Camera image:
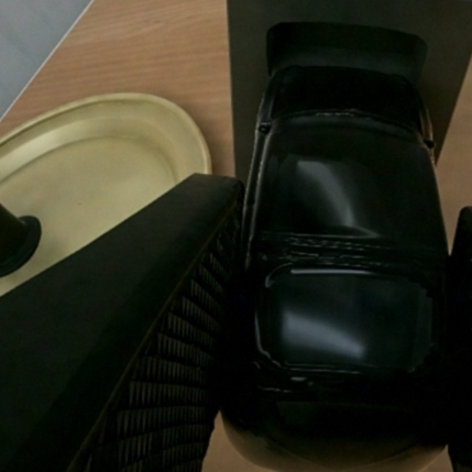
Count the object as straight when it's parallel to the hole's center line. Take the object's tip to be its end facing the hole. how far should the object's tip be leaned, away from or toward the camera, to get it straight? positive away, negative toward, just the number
-5°
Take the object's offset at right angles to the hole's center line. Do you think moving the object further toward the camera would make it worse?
No
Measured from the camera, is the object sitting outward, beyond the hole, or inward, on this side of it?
Outward
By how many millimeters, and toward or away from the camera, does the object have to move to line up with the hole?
5.2 mm toward the camera.
